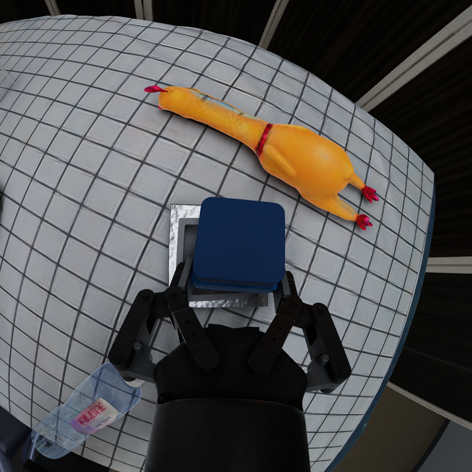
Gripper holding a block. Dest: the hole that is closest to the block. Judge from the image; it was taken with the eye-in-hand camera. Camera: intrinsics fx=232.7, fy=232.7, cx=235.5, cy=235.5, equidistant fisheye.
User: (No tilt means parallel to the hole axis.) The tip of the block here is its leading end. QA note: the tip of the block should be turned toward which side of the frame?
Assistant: Left

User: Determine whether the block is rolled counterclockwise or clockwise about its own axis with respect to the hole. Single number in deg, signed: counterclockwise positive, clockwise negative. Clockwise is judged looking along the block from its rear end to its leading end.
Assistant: -8

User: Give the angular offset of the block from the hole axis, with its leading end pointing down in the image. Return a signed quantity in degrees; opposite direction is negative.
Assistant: 15

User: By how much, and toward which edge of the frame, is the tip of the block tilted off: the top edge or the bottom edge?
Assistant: 15° toward the bottom edge
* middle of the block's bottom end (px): (236, 256)
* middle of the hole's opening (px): (217, 259)
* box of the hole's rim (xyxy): [182, 222, 252, 294]
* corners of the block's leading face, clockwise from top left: (207, 217), (274, 226), (268, 297), (195, 287)
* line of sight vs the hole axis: 7 degrees
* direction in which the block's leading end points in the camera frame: [-0.06, 0.34, 0.94]

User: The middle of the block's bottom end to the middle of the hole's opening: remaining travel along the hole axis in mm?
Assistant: Unclear from nearly end-on: about 15 to 39 mm. A side view would settle it.
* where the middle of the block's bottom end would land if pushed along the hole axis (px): (232, 255)
